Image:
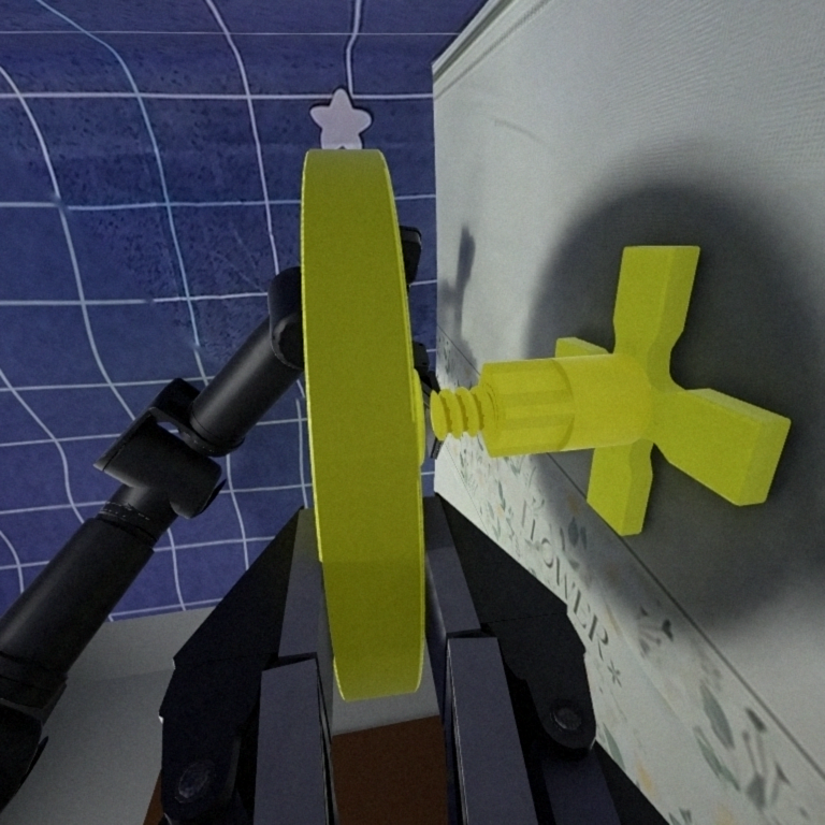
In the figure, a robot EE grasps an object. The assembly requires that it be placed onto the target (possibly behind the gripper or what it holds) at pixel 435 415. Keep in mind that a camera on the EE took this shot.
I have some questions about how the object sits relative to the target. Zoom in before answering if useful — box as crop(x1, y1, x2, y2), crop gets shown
crop(310, 350, 480, 520)
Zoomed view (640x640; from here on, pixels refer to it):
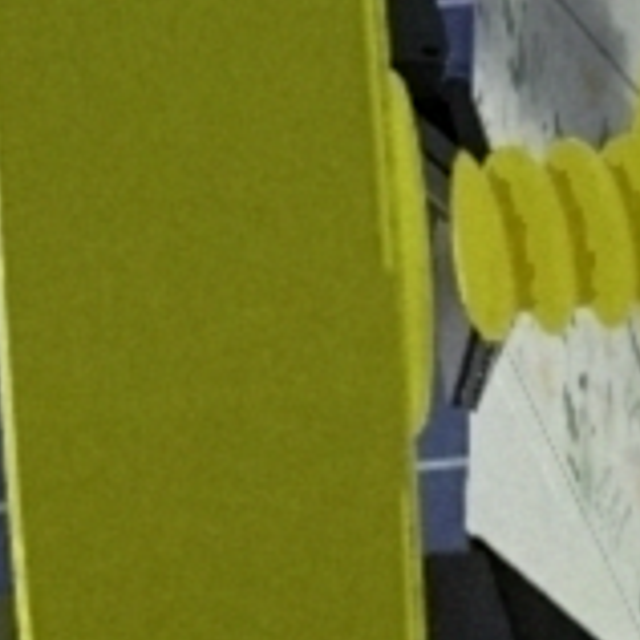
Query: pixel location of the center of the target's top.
(470, 245)
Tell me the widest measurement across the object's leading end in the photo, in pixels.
366 px
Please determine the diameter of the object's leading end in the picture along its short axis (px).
49 px
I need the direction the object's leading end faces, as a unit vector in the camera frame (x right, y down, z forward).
[0.99, -0.07, 0.12]
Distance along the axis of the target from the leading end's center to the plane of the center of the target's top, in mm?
7 mm
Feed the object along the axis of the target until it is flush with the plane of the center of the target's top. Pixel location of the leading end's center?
(465, 247)
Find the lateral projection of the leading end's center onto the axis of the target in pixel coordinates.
(407, 250)
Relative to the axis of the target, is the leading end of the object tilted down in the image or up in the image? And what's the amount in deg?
down, 1°
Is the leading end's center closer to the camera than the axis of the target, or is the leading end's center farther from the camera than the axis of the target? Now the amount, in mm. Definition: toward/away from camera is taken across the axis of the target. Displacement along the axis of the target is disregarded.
Can't tell exactly from this view: probably between 1 mm closer and 9 mm farther. I'd look again from closer, or from another side.
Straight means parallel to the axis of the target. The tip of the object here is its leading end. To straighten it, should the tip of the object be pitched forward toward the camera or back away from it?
The tip should be pitched back away from the camera.
